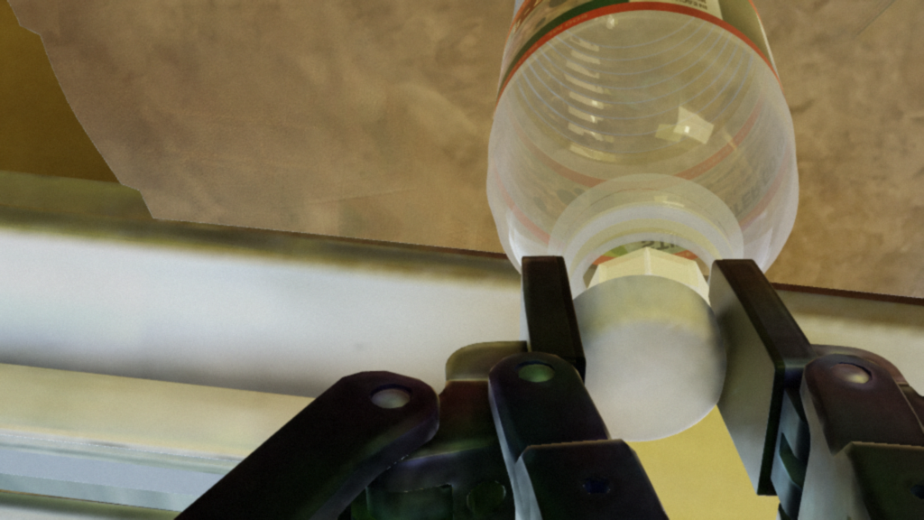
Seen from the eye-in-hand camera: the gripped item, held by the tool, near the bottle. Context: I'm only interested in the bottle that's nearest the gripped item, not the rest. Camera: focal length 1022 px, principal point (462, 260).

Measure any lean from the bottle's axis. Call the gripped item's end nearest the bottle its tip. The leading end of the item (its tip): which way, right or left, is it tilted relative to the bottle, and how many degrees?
Left, 6°

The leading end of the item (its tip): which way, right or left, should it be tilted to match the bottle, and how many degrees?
Right, 6°

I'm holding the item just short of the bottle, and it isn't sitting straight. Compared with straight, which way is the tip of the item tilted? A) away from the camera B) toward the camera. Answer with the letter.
A

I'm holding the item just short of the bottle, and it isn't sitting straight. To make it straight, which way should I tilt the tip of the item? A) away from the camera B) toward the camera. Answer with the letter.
B
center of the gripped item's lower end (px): (633, 342)
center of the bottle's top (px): (649, 326)
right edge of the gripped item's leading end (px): (718, 333)
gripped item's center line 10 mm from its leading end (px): (641, 380)
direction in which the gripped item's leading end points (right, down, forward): [0.01, -0.56, 0.83]
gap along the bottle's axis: 4 mm
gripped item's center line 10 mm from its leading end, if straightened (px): (635, 383)
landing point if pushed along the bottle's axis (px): (633, 328)
